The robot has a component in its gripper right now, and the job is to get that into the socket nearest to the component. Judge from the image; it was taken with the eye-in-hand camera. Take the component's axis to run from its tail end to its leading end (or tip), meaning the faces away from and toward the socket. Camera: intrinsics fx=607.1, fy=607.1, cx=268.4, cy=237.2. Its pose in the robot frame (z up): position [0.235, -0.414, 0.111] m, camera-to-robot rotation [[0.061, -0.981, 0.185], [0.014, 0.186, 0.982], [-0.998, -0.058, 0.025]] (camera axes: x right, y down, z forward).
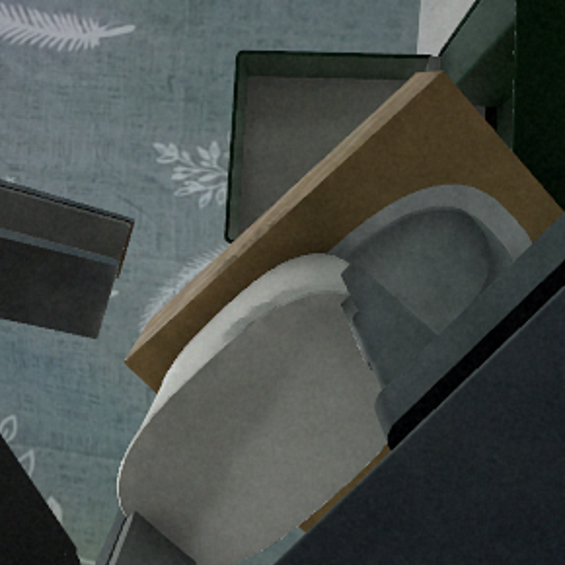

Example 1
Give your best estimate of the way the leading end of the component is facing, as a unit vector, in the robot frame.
[0.33, 0.94, 0.01]

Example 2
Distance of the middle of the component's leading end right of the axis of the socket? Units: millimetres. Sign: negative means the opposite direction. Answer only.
-33

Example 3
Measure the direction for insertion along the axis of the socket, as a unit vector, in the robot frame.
[0.42, 0.91, 0.00]

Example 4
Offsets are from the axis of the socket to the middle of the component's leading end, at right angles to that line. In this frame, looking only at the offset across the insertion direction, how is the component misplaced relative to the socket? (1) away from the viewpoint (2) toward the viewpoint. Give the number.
1

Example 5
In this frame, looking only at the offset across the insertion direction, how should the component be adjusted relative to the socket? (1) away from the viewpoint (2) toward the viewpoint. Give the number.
2

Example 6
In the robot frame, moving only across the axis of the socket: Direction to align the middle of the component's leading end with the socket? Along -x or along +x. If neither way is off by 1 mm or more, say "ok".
+x

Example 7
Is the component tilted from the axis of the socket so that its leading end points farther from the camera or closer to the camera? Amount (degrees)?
6° farther

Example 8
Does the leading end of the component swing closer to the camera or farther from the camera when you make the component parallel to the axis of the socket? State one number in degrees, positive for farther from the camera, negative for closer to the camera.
-6

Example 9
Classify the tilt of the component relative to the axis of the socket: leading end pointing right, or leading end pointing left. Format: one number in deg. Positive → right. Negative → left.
-2

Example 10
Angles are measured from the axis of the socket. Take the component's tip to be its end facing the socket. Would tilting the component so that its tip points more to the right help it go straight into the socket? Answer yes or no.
yes

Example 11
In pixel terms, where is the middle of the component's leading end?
(269, 362)

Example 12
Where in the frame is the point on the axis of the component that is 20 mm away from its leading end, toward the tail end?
(267, 391)

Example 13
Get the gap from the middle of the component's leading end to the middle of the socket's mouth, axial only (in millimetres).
5

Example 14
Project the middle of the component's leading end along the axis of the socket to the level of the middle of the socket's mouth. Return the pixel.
(270, 354)

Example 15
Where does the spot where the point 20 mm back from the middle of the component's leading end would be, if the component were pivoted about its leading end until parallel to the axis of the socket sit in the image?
(266, 399)
